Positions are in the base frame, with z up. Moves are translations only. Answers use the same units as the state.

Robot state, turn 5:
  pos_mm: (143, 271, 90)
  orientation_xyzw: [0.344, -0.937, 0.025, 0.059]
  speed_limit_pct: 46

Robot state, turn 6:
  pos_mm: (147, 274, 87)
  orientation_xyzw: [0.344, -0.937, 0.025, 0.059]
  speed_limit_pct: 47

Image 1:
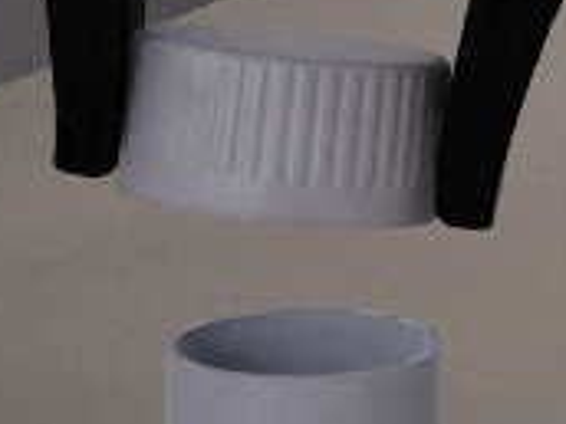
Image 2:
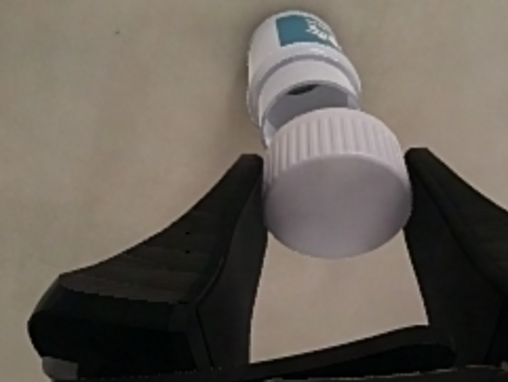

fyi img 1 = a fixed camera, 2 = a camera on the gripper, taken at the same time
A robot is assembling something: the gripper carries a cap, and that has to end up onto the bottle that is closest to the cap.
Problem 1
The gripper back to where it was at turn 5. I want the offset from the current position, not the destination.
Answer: (-4, -3, 3)
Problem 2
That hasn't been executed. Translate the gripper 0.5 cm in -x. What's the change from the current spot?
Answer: (-5, 0, 0)
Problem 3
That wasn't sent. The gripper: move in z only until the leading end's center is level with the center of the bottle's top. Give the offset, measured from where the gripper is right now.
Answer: (0, 0, -15)
